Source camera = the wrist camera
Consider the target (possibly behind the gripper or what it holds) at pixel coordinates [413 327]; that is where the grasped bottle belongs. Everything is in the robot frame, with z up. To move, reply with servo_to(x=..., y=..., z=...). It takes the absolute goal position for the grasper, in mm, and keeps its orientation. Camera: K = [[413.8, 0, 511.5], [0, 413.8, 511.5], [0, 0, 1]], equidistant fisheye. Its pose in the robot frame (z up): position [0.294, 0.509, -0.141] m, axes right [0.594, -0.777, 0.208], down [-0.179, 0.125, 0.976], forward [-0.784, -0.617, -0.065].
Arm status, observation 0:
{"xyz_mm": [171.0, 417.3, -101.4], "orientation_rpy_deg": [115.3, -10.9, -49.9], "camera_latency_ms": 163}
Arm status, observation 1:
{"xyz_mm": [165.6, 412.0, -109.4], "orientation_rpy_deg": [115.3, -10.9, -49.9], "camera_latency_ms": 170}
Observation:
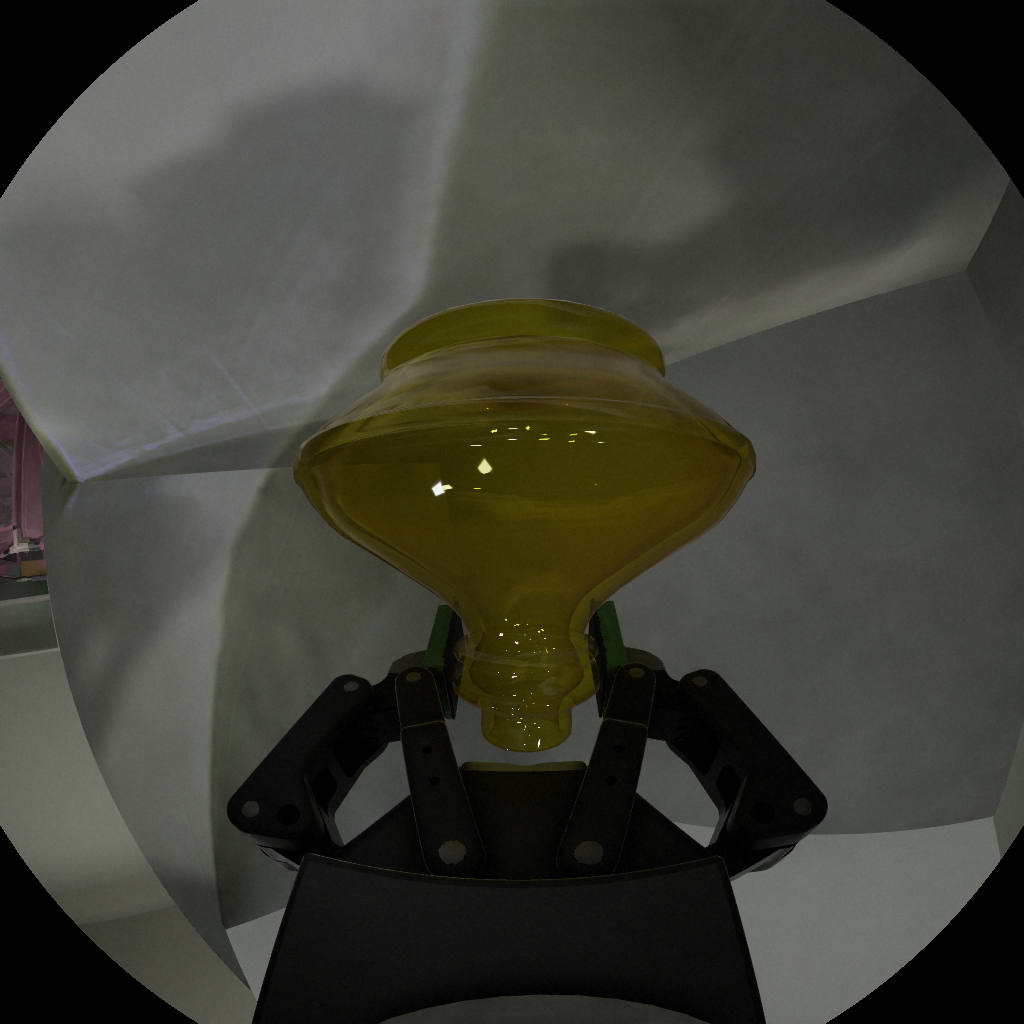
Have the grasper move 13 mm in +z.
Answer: servo_to(x=165.6, y=412.0, z=-96.4)
